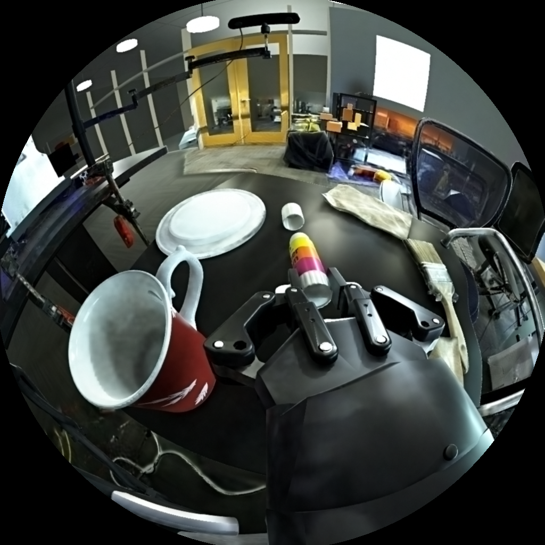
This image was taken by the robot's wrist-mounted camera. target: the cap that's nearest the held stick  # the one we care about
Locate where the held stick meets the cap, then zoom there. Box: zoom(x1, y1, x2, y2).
zoom(240, 190, 370, 320)
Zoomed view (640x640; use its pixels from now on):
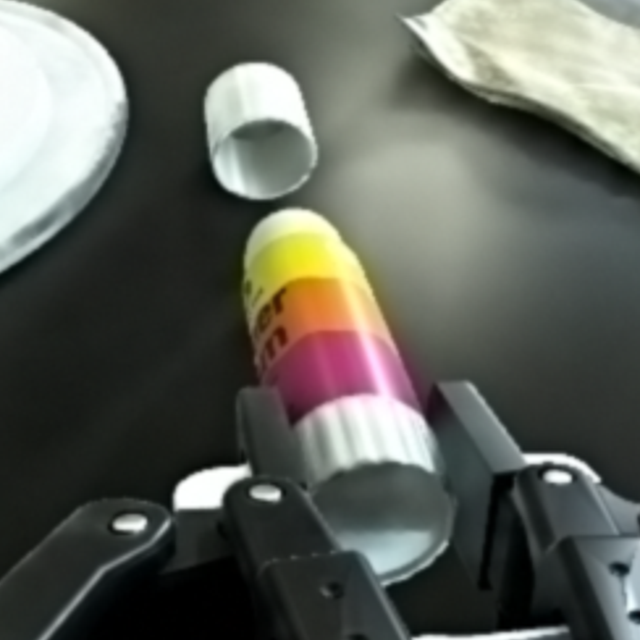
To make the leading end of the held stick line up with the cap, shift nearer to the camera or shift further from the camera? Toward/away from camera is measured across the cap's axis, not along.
nearer
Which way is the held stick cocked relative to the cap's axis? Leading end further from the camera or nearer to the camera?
further
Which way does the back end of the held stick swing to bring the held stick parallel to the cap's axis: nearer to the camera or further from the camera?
further
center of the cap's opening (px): [264, 158]
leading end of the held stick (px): [291, 250]
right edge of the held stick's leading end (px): [336, 240]
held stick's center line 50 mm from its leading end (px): [322, 349]
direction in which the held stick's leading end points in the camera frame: [-0.02, -0.57, 0.82]
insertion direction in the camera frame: [-0.04, -0.78, 0.62]
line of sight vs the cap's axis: 38 degrees
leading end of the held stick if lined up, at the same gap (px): [281, 242]
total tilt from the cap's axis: 17 degrees
